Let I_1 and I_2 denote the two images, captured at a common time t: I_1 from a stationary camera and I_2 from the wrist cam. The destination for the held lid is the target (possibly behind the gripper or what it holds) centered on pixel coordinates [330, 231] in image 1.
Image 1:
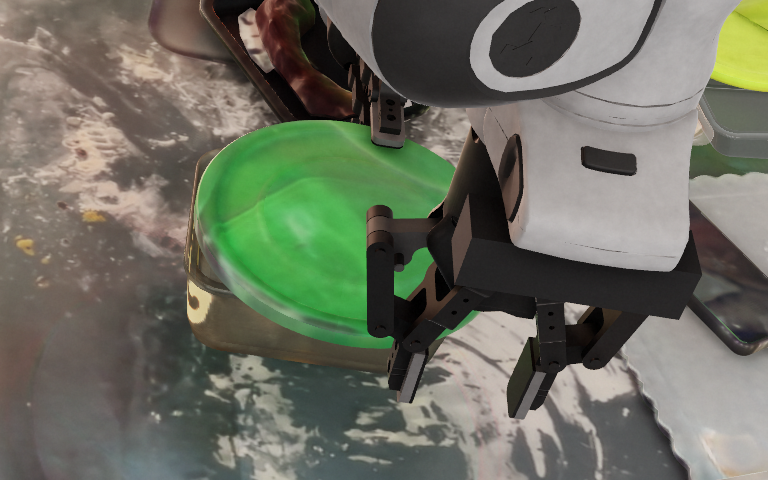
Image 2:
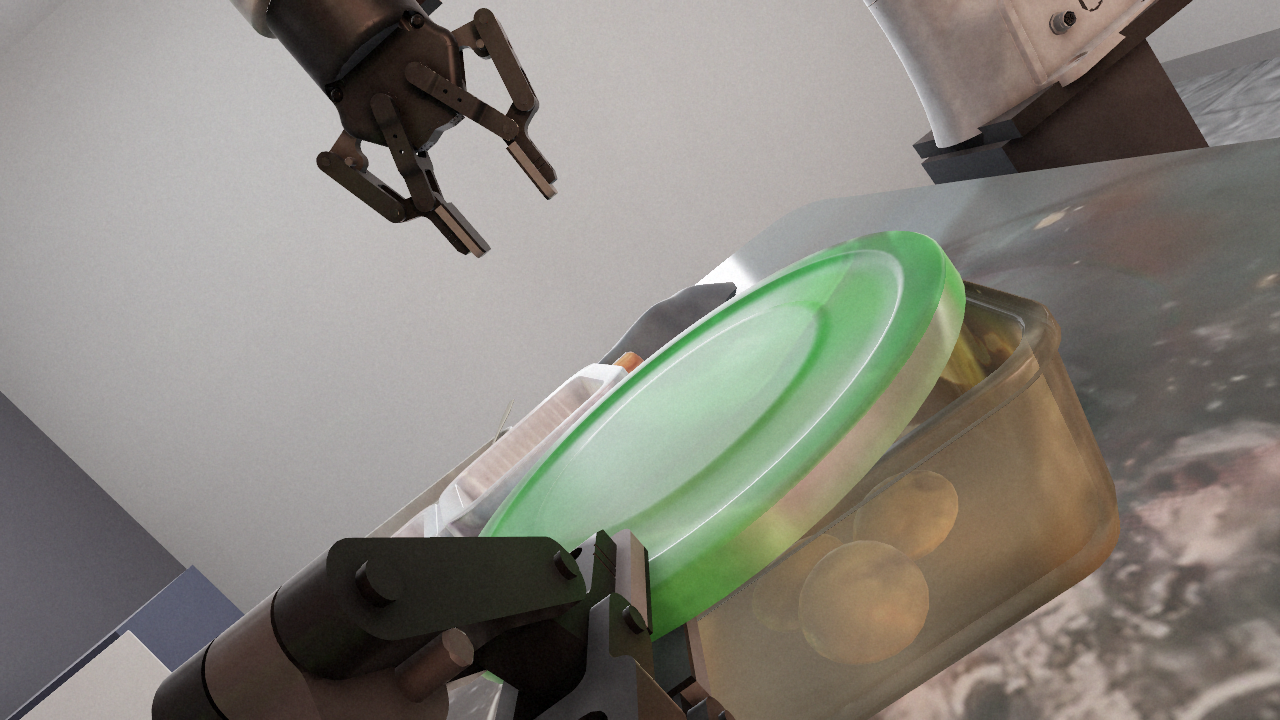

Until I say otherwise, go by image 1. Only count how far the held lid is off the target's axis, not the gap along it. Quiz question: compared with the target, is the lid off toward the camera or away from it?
Toward it
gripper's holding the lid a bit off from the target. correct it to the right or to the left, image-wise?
to the left
